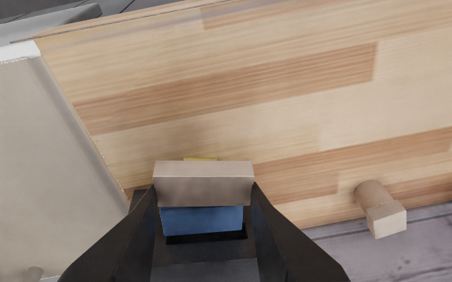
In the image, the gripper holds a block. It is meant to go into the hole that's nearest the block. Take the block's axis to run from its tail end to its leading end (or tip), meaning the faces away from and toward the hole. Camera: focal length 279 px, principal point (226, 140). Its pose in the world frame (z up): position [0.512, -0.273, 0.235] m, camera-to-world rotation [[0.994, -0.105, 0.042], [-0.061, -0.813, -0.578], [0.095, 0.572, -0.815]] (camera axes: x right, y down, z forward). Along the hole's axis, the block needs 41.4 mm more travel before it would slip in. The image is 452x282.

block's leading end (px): (204, 198)
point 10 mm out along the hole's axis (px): (206, 224)
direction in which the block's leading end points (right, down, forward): [-0.05, 0.77, 0.64]
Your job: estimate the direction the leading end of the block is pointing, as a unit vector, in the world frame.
[-0.10, -0.99, -0.09]
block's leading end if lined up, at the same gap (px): (204, 194)
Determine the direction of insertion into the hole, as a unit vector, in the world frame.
[-0.05, -1.00, 0.00]
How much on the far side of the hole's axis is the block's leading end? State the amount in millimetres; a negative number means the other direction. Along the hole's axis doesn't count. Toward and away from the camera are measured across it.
-3
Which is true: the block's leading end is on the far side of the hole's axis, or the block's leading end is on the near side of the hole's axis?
near side
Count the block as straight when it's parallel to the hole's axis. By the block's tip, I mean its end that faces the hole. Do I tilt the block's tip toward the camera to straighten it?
Yes.
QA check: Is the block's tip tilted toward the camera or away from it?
The tip is tilted 5° away from the camera.
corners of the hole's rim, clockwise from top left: (167, 227), (245, 222), (248, 239), (165, 245)
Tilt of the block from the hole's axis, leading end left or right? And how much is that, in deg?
3° left
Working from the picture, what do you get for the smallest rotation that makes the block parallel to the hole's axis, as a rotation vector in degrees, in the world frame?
[-5, 0, 3]
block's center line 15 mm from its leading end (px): (204, 183)
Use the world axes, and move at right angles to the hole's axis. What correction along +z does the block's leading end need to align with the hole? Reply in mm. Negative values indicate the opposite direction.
-3
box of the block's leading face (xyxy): [157, 189, 250, 207]
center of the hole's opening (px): (206, 233)
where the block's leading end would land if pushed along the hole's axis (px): (207, 237)
